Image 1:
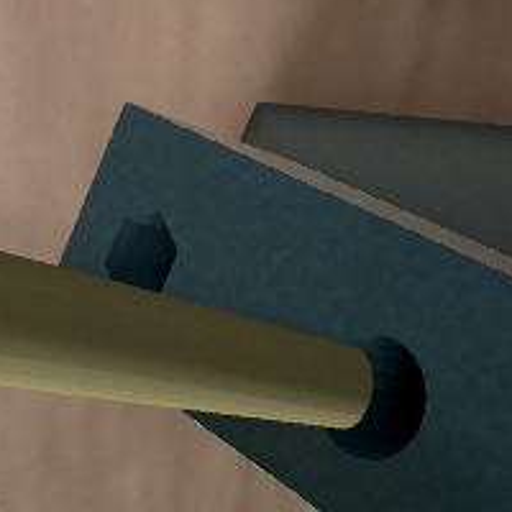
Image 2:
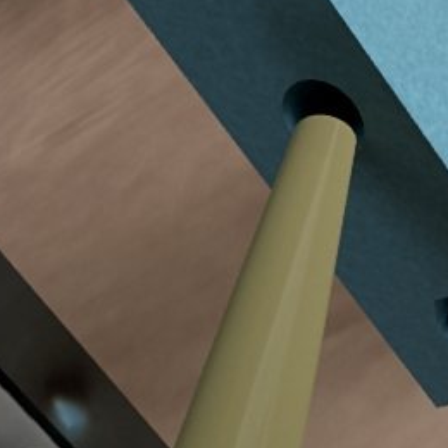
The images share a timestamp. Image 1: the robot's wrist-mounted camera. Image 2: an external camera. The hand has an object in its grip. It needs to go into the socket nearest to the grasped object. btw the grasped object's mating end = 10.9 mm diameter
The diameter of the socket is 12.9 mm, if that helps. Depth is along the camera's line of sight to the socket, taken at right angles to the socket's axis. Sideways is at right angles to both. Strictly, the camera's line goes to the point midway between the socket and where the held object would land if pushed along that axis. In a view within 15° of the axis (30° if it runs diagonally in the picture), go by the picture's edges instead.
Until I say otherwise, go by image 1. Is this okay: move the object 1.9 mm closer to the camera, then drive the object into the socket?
No. Tilt the object's rear end 19° closer to the camera, pivoting on its leading end. Then make that move, and push it straight in.
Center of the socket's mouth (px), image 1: (370, 396)
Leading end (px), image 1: (346, 386)
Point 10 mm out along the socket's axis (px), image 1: (310, 385)
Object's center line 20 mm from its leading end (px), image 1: (177, 353)
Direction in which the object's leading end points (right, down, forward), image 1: [0.92, 0.22, 0.31]
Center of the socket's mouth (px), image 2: (322, 120)
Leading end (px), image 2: (325, 137)
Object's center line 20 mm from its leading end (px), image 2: (293, 253)
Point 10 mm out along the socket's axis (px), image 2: (286, 159)
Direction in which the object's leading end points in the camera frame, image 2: [0.12, -0.68, 0.72]
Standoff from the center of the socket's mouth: 1.6 mm
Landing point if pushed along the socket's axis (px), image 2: (330, 131)
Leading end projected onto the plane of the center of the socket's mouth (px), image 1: (355, 388)
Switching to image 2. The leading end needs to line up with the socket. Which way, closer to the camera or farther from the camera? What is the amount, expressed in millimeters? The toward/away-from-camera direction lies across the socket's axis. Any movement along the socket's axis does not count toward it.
0.5 mm closer
